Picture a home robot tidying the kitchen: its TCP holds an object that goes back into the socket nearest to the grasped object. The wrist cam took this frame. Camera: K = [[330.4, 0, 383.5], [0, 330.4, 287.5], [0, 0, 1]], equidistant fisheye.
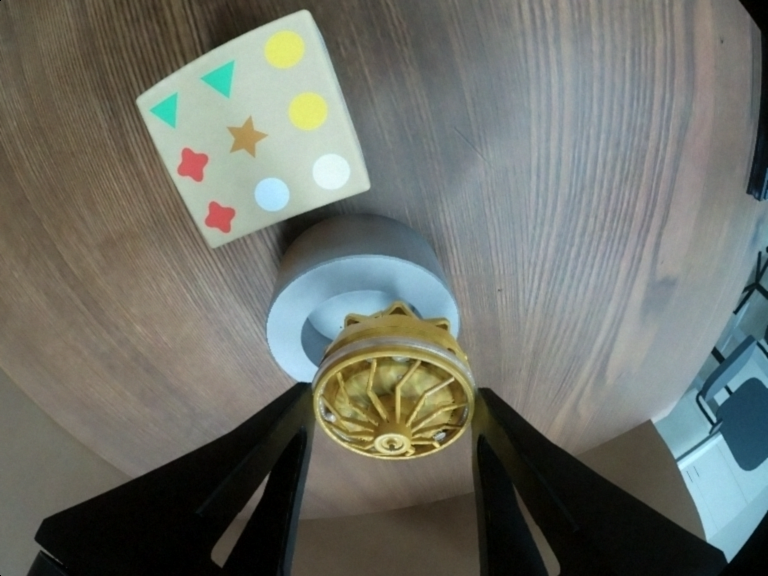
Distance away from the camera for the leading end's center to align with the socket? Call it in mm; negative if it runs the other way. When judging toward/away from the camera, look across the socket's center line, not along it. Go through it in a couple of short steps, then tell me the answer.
Leading end at (395, 362), socket at (363, 341)
Gap along the axis ≈ 19.9 mm
Pushed straight in, it lands at (388, 324)
Its miss has a component of 13.3 px towards the camera
Scale that way ≈ 1.76 px/mm
Offset = 13.3 / 1.76 = 7.6 mm
=> +7.6
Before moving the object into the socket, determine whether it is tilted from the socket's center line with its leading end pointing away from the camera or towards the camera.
away
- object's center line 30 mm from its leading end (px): (392, 428)
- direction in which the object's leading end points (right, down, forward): [0.05, -0.44, 0.89]
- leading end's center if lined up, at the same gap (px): (367, 379)
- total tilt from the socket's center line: 14 degrees
